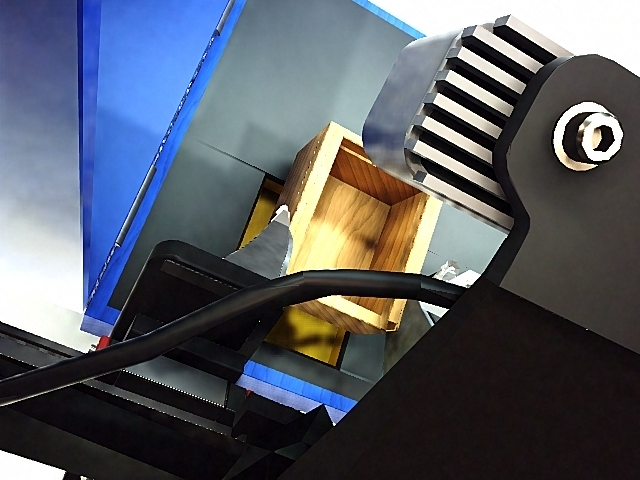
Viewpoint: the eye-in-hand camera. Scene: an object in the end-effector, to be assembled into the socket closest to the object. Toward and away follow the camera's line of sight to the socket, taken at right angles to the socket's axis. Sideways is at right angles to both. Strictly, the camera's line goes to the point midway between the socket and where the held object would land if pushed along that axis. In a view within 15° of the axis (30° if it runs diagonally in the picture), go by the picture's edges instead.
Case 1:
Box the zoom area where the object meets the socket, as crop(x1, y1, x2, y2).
crop(100, 30, 490, 420)
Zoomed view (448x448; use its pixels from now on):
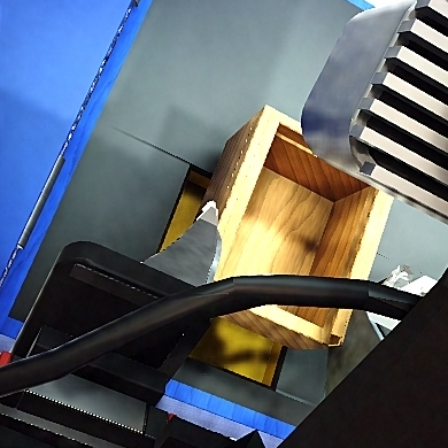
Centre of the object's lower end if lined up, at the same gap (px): [235, 273]
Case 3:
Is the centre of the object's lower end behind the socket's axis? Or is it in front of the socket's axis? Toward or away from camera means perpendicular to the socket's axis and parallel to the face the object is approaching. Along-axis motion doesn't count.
Behind
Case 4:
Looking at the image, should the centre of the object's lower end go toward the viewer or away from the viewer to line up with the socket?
Toward
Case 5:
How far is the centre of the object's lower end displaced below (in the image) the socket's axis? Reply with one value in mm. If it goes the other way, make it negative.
-4.2
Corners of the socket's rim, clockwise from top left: [191, 164], [321, 227], [274, 390], [127, 332]
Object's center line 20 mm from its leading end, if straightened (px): [287, 228]
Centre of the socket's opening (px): [232, 275]
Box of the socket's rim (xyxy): [127, 164, 321, 390]
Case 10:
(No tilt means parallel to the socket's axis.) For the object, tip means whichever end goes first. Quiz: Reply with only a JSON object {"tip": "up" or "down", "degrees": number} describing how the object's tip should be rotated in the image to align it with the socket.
{"tip": "down", "degrees": 3.0}
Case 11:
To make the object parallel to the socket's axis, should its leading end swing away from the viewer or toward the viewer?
Toward
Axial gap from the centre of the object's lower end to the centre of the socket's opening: 2.6 mm
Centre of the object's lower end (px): [260, 244]
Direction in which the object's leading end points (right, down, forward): [-0.36, 0.16, 0.92]
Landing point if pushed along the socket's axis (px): [257, 246]
